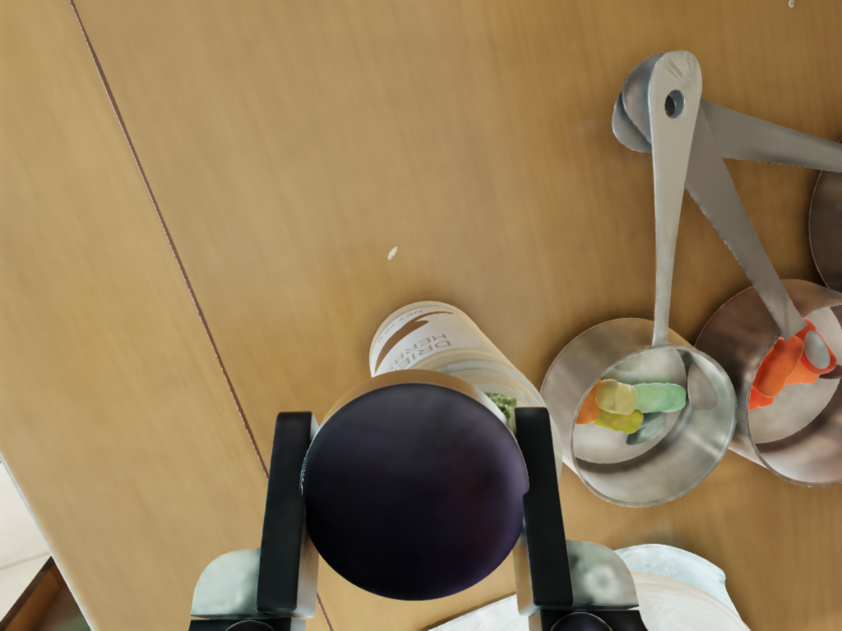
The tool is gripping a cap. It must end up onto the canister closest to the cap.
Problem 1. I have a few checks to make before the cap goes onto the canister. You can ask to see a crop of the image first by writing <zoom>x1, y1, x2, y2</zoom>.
<zoom>110, 110, 600, 600</zoom>
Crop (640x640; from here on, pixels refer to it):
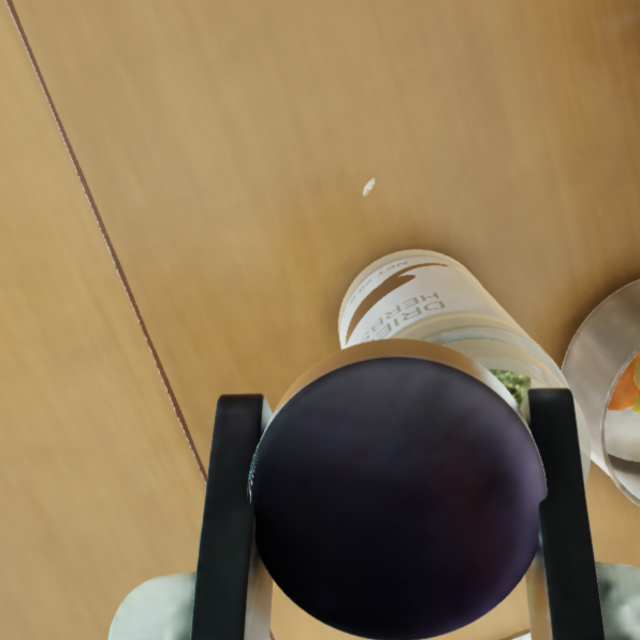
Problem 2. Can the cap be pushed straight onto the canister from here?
No. Tilt the cap's rear end 5 degrees to the right and 6 degrees further from the camera, pivoting on its leading end. Shift the cap 13.5 mm to the right and 7.2 mm further from the camera. Then guide it straight on.
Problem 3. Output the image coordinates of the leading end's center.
(397, 471)
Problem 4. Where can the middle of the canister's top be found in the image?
(482, 464)
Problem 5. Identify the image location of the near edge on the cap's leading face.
(351, 345)
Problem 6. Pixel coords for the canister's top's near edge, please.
(447, 364)
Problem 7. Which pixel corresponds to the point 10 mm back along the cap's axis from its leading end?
(397, 499)
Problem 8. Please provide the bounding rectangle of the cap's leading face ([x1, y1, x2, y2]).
[260, 337, 535, 598]
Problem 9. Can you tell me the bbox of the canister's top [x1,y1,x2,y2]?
[372, 359, 589, 563]
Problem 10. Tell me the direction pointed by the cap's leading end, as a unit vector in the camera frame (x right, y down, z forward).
[0.00, -0.15, 0.99]
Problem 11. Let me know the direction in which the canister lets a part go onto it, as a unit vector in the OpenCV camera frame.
[-0.13, -0.22, 0.97]
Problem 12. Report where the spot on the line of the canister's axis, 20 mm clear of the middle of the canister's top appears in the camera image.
(513, 528)
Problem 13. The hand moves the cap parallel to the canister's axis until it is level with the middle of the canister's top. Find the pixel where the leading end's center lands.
(394, 456)
